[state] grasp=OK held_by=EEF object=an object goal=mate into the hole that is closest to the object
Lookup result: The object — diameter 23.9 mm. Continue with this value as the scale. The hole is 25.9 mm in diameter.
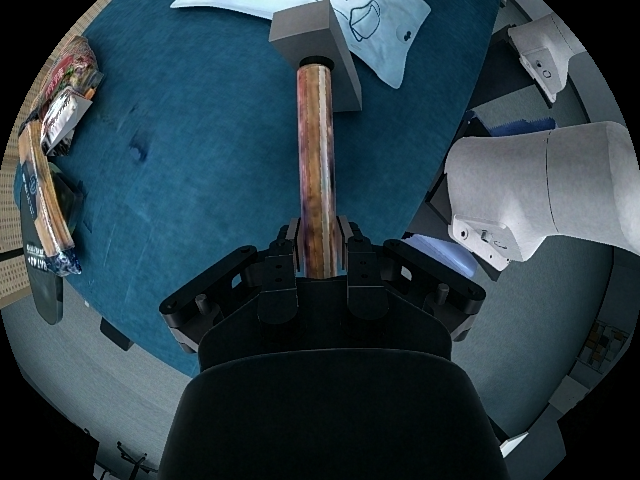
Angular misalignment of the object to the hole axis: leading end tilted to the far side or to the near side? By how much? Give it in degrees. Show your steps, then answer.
If it were straight, the object would be seen about 56° from end-on
It's seen about 60° from end-on
Its back end leans 60 - 56 = 4° to the far side, so its leading end points to the near side
So: Near side, 4°
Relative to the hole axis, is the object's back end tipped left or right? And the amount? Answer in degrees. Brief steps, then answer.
Leading end at [313, 70]
50 mm back along its center line: [315, 131]
If it were straight, that would be at [311, 130]
The difference has a component of 4.3 px right
At about 1.48 px/mm, that's 4.3 / 1.48 = 2.9 mm
Its back end leans asin(2.9 / 50) = 3° that way, so its leading end points left
So: Right, 3°
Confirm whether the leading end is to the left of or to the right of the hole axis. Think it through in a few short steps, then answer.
Leading end at [313, 70], hole at [316, 65]
Gap along the axis ≈ 4.7 mm
Pushed straight in, it lands at [313, 65]
Its miss has a component of 3.2 px left
Scale that way ≈ 1.37 px/mm
Offset = 3.2 / 1.37 = 2.3 mm
So: Left
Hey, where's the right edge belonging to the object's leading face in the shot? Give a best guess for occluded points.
[329, 70]
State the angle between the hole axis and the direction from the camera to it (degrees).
54°
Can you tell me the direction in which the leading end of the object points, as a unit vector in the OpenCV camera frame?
[-0.04, -0.97, -0.22]
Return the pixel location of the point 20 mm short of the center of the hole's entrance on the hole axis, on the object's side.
[316, 86]
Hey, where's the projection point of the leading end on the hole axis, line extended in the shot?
[316, 70]
